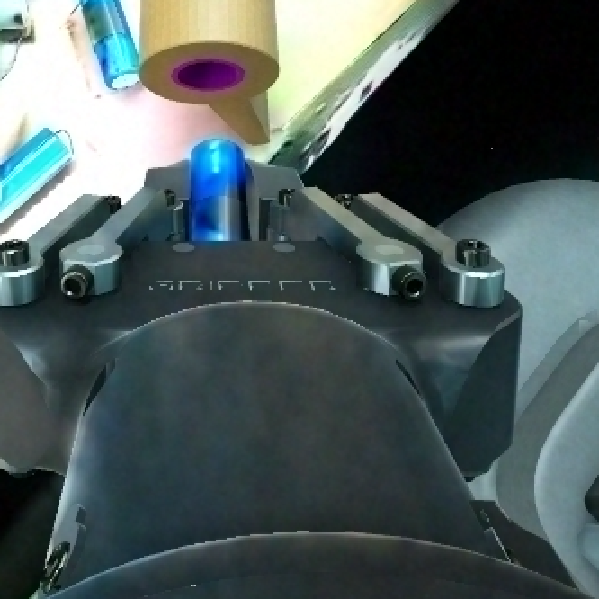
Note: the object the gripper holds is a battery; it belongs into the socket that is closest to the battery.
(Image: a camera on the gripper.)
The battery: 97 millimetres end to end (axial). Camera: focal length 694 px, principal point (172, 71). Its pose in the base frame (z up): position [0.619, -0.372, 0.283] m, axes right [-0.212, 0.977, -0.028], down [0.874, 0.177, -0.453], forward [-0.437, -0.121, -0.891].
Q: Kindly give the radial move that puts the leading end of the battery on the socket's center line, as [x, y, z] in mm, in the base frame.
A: [0.5, -2.5, 3.2]
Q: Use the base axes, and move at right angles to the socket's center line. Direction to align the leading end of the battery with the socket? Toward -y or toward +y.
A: -y
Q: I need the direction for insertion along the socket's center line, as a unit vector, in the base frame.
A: [-0.98, -0.20, 0.00]
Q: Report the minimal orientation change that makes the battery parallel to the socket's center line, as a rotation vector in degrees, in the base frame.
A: [-3, 14, 0]
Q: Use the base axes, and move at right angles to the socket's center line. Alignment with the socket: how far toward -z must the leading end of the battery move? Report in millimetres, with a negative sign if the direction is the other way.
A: -3.2
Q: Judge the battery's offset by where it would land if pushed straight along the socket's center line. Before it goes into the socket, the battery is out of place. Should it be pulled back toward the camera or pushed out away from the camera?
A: Pulled back
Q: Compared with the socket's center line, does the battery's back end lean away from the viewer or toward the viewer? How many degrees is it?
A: 15 degrees toward
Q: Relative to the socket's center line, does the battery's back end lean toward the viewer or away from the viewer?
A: Toward
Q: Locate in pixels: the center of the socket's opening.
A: (208, 76)
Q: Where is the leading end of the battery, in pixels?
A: (216, 153)
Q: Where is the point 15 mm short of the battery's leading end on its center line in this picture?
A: (217, 192)
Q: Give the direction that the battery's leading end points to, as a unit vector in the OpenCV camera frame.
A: [0.02, -0.75, 0.66]
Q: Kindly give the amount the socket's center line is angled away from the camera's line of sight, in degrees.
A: 63
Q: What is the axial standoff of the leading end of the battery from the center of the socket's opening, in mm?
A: 27.1
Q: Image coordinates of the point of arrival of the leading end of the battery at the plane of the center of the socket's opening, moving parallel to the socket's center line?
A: (215, 80)
